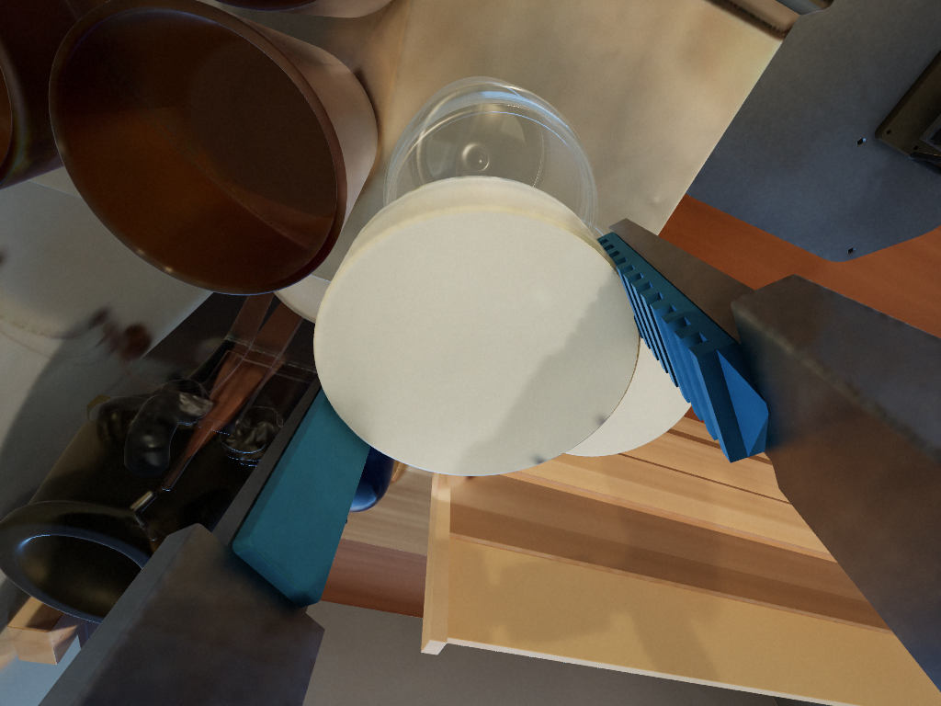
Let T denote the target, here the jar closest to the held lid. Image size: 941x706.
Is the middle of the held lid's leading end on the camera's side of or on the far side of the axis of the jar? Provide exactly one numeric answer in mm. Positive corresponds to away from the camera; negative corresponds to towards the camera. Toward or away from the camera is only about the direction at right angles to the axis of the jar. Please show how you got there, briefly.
Leading end at (474, 316), jar at (491, 224)
Gap along the axis ≈ 26.1 mm
Pushed straight on, it lands at (471, 271)
Its miss has a component of 43.9 px away from the camera
Scale that way ≈ 3.57 px/mm
Offset = 43.9 / 3.57 = 12.3 mm
Answer: +12.3
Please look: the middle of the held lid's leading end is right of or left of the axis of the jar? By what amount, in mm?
Left, 6.8 mm
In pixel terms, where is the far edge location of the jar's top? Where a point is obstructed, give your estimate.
(500, 317)
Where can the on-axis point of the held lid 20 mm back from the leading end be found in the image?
(478, 368)
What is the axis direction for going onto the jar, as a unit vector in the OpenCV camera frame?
[-0.02, -0.55, 0.83]
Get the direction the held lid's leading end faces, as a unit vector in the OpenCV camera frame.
[-0.03, -0.56, 0.83]
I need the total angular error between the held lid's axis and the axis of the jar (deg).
1°
